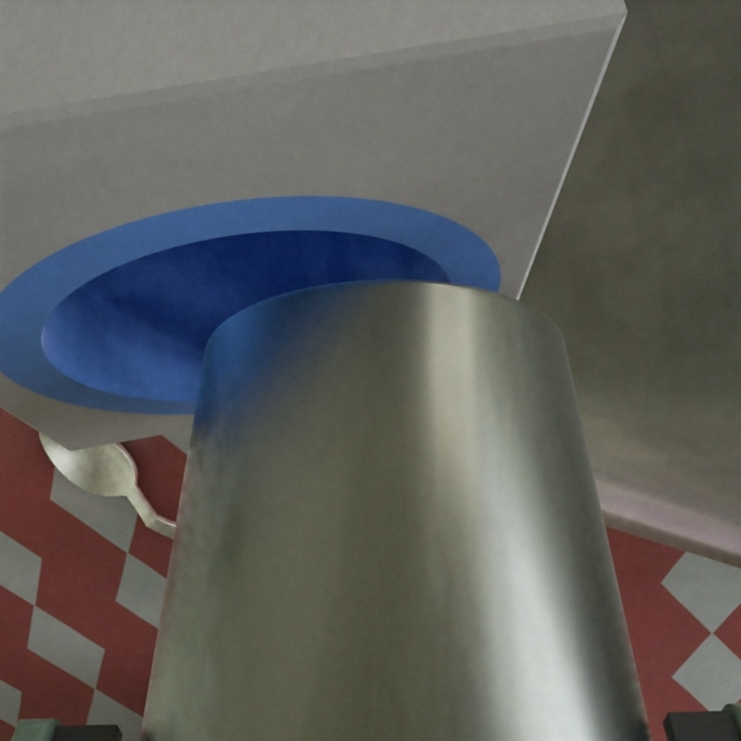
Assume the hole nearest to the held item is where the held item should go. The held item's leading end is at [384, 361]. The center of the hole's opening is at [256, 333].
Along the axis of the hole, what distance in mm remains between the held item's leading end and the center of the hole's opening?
8.6 mm

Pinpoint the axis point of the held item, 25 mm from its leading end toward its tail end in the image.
[388, 523]

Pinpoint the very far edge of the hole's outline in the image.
[278, 393]

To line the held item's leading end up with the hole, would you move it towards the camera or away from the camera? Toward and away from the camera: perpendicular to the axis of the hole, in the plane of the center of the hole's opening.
Away

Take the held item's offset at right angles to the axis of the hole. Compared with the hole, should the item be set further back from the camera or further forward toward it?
Further back

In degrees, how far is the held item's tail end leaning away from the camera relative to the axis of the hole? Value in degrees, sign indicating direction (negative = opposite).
-2

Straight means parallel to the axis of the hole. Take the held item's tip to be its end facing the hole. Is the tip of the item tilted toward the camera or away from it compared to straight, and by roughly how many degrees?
Away from the camera, 2°

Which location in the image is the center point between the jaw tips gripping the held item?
[389, 683]

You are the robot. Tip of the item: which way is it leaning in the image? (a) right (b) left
a

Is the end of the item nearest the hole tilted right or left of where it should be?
right

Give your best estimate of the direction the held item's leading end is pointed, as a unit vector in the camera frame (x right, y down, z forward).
[-0.02, -0.93, 0.37]

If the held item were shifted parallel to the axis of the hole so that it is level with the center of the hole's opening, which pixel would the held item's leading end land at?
[374, 310]

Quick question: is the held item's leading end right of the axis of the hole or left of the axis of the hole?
Right

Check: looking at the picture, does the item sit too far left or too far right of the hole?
Too far right
